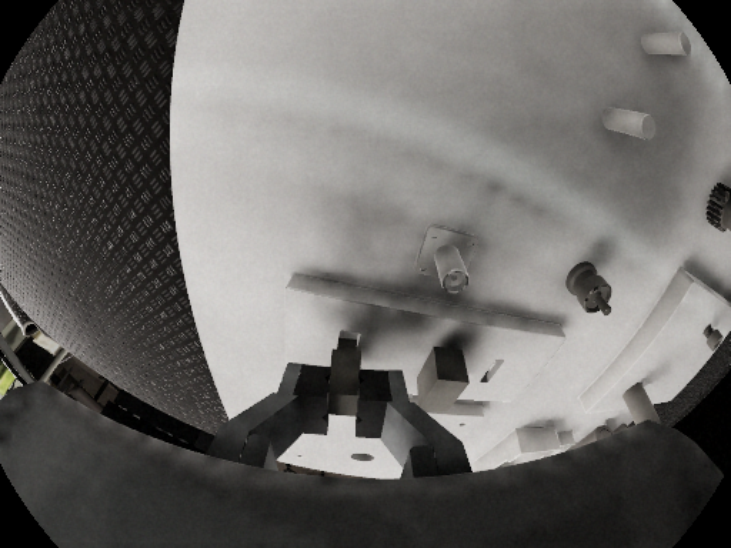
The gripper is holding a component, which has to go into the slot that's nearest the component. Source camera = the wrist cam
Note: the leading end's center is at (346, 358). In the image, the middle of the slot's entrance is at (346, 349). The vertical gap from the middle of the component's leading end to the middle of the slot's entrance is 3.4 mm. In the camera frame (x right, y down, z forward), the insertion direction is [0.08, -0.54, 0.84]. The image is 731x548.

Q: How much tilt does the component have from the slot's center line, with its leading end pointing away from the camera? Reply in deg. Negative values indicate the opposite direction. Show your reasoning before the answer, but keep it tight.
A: If it were straight, the component would be seen about 51° from end-on
It's seen about 36° from end-on
Its rear end leans 51 - 36 = 15° closer to the camera, so its leading end points farther from the camera
Final answer: 15
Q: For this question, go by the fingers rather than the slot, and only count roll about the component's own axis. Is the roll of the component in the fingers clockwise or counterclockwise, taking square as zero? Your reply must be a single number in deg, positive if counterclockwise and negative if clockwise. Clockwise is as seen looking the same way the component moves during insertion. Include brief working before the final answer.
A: Across its leading end, its midline runs from (337, 357) to (355, 359)
Square in the fingers, that would run from (337, 357) to (355, 359)
So it's rolled about 0°
Final answer: 0
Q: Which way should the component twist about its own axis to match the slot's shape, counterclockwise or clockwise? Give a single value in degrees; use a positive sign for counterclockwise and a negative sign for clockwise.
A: -6
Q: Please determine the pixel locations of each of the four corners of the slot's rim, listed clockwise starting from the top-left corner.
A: (340, 330), (360, 333), (352, 365), (334, 362)
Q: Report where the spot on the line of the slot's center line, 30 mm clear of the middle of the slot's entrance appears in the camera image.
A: (335, 416)
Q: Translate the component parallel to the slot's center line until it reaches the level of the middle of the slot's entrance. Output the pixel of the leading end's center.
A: (347, 351)
